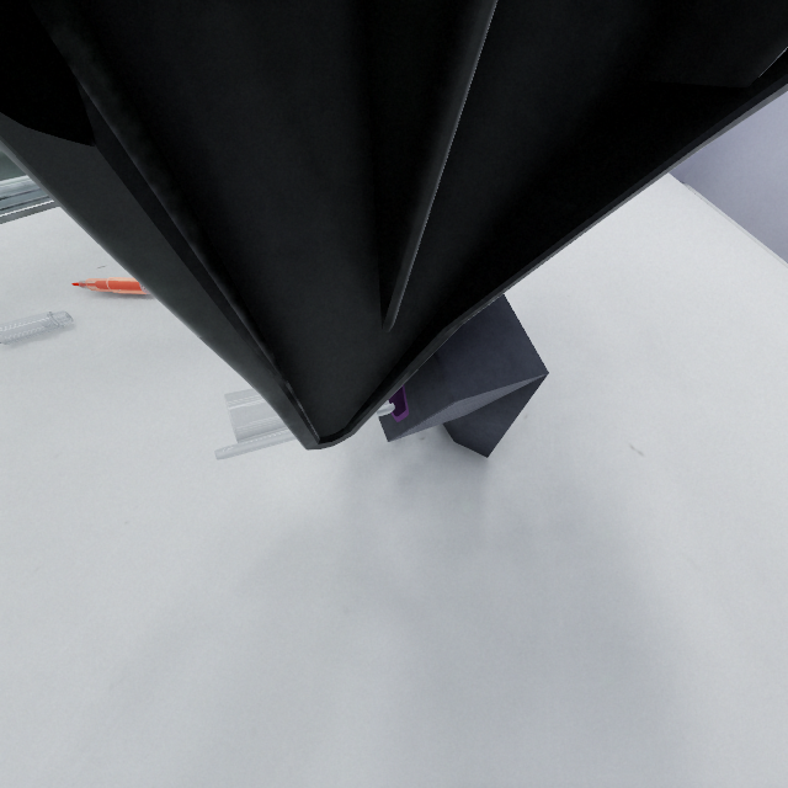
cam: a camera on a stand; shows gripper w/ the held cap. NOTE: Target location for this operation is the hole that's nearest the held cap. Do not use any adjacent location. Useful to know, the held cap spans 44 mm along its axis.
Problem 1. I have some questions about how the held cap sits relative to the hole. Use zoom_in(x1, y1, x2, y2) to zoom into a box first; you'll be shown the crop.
zoom_in(150, 200, 490, 540)
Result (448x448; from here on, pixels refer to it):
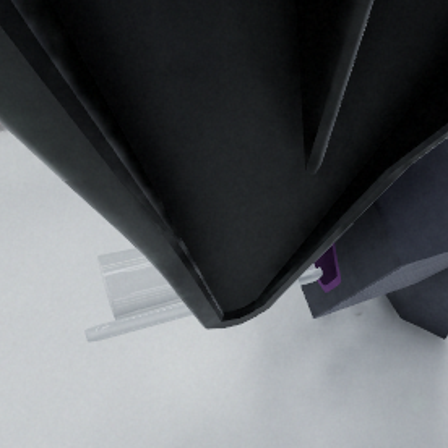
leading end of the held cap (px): [306, 247]
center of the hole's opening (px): [315, 245]
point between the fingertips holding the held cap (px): [262, 264]
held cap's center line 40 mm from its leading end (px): [105, 297]
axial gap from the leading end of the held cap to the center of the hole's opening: 2.0 mm
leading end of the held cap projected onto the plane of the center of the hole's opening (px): [314, 245]
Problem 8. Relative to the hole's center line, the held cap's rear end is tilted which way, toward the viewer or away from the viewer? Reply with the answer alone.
away
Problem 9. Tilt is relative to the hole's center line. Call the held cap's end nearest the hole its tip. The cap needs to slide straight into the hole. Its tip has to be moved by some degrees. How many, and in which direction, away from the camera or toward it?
3 degrees, away from the camera.
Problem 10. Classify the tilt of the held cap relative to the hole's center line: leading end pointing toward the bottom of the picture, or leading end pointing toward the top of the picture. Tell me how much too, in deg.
up, 1°
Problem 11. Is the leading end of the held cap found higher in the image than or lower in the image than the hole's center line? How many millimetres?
0.0 mm
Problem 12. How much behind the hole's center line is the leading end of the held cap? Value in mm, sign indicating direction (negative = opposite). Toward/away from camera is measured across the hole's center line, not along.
0.8
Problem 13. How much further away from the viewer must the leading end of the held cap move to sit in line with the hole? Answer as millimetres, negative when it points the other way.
-0.8
